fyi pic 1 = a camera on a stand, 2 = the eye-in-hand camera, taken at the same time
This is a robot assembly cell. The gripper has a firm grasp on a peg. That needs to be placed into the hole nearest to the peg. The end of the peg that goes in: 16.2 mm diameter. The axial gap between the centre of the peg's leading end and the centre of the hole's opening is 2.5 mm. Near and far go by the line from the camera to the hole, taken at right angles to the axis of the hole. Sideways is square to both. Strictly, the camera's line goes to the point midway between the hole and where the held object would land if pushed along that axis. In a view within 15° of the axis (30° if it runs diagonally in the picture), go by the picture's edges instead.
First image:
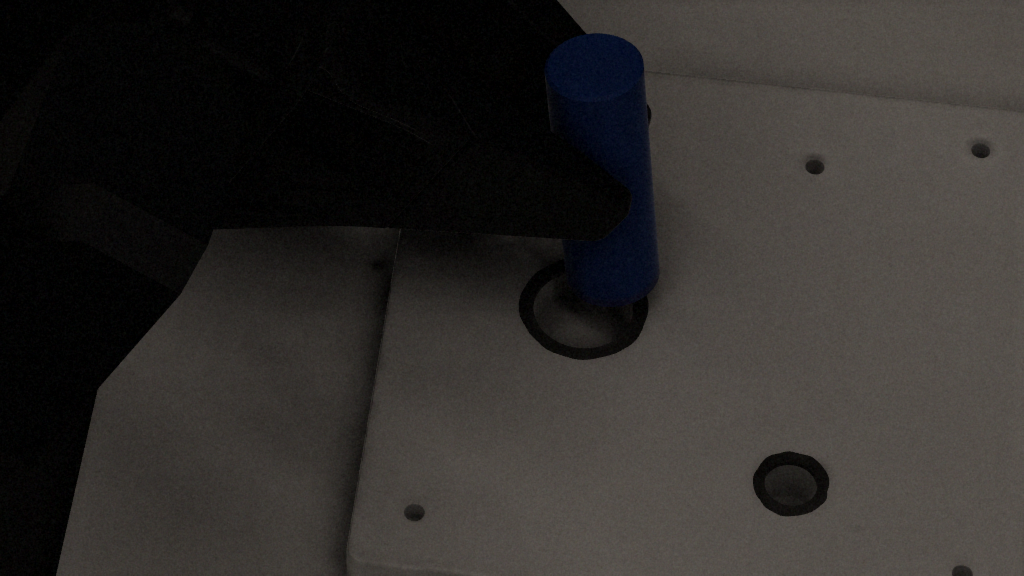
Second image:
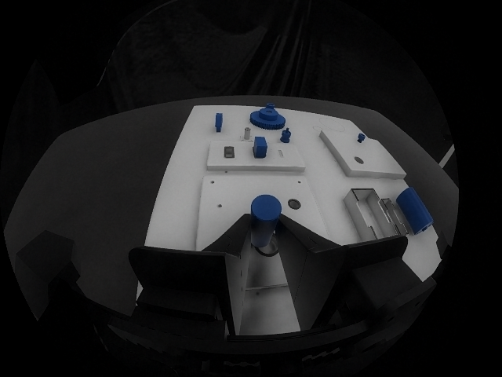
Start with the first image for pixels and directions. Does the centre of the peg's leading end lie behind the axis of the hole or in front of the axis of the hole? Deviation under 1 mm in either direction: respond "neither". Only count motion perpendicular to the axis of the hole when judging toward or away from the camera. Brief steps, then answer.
The first image: leading end at (612, 274), hole at (583, 308)
The second image: leading end at (260, 237), hole at (267, 243)
Let g be the gap along the axis, d the offset away from the first image's camera, and s the offset to the right in the first image
s ≈ 4.6 mm
In the first image it looks 6.2 mm out along the axis: 0.61 g + 0.8 d = 6.2
In the second image it looks 2.0 mm out along the axis: 0.45 g - 0.46 d + 0.77 s = 2.0
Solving: g = 2.5 mm, d = 5.8 mm
Answer: behind
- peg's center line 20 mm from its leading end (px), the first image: (605, 192)
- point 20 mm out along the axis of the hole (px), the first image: (589, 235)
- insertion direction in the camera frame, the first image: [-0.04, 0.61, 0.79]
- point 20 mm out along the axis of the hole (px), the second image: (273, 231)
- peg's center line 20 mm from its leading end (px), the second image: (262, 228)
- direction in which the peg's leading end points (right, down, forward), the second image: [-0.02, 0.57, 0.82]
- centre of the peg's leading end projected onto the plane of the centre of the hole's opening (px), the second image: (259, 239)
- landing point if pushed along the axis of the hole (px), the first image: (612, 283)
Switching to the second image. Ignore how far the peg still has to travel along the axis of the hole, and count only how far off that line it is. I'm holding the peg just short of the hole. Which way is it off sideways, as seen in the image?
Left.
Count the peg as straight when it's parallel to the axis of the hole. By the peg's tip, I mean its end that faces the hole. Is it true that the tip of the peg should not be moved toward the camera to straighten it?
No
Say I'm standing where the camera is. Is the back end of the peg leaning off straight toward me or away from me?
Toward
